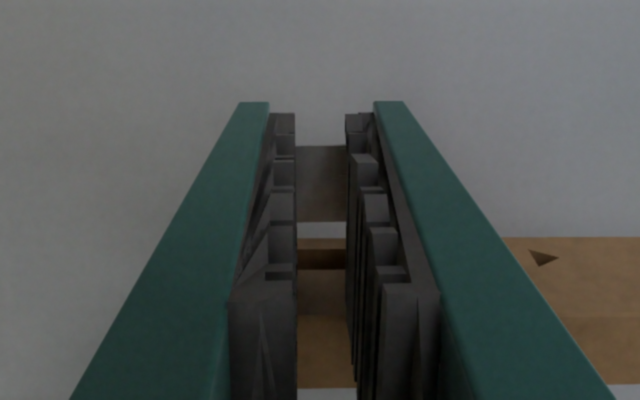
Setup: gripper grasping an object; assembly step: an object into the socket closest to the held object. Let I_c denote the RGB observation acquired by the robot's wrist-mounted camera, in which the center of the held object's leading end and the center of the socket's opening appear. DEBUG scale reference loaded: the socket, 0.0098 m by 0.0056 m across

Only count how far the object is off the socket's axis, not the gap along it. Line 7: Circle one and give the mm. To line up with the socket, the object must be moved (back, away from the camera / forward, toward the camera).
Forward, toward the camera, 2 mm
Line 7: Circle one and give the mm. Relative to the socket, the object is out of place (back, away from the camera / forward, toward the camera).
Back, away from the camera, 2 mm
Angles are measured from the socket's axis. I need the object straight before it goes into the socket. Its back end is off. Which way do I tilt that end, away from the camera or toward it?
Away from the camera.
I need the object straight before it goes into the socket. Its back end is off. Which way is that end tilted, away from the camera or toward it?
Toward the camera.
